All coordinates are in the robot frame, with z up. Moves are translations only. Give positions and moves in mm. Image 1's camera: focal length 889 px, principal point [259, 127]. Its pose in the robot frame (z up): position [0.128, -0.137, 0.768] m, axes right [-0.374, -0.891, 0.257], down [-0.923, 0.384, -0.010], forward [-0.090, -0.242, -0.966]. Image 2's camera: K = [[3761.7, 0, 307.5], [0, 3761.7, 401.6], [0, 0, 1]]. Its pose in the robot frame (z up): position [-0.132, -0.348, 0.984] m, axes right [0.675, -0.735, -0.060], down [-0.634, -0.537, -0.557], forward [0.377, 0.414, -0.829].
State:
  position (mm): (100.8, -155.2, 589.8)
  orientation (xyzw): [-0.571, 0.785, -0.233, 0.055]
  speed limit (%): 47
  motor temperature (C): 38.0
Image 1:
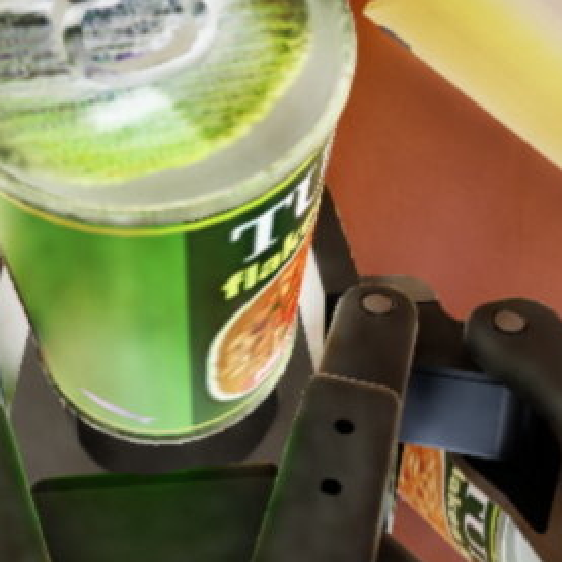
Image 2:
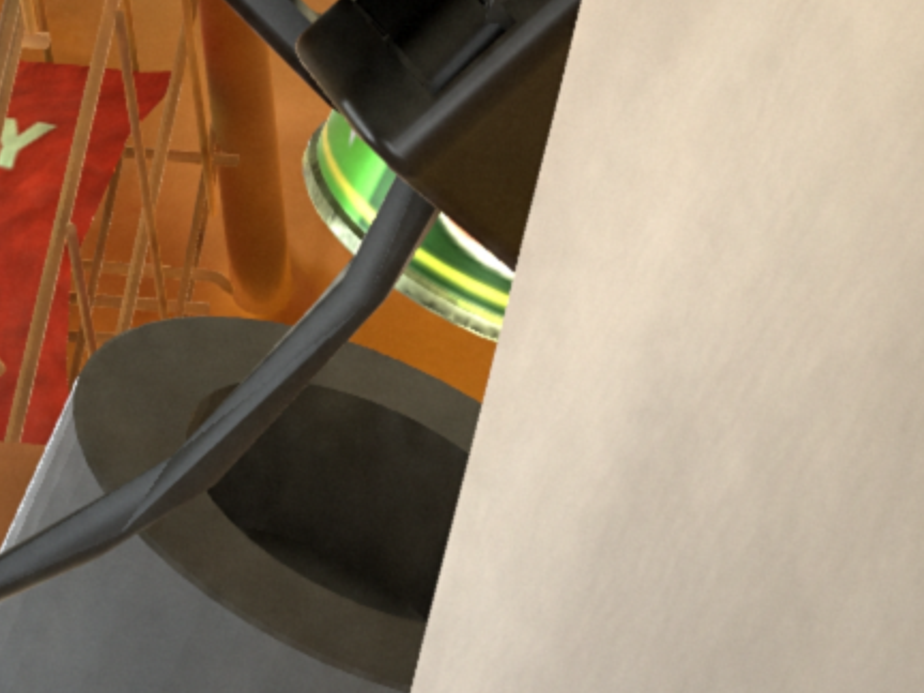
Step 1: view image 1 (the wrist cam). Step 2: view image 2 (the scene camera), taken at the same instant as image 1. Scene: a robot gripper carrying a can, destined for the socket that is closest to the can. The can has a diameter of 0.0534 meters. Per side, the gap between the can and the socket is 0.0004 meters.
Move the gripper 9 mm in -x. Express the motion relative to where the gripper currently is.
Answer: (-9.0, 0.0, 0.0)
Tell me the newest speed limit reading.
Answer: 47%
